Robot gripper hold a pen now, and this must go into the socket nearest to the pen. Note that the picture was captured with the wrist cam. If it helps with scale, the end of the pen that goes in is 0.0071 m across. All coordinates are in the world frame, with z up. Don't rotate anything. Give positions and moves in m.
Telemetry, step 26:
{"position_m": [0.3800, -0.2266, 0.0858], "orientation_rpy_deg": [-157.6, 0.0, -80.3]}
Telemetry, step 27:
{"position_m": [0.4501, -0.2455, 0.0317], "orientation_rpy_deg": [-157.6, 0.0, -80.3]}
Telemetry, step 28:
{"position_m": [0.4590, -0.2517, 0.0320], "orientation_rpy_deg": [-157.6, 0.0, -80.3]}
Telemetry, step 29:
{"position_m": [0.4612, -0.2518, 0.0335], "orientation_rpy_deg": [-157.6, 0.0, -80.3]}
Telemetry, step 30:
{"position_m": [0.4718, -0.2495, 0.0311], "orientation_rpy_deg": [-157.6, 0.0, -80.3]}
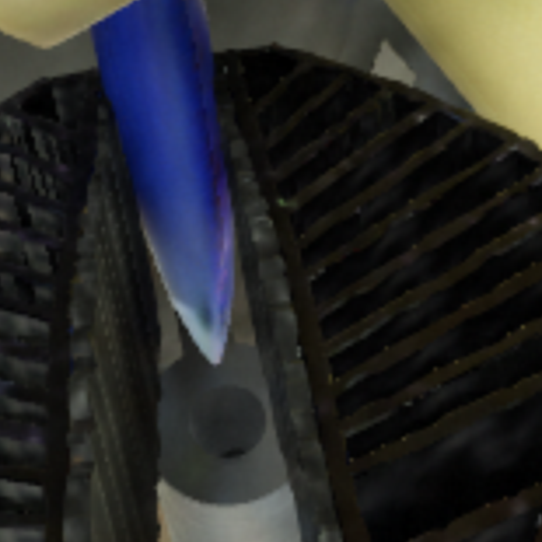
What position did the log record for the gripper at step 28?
[0.4590, -0.2517, 0.0320]

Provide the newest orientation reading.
[-157.6, 0.0, -80.3]
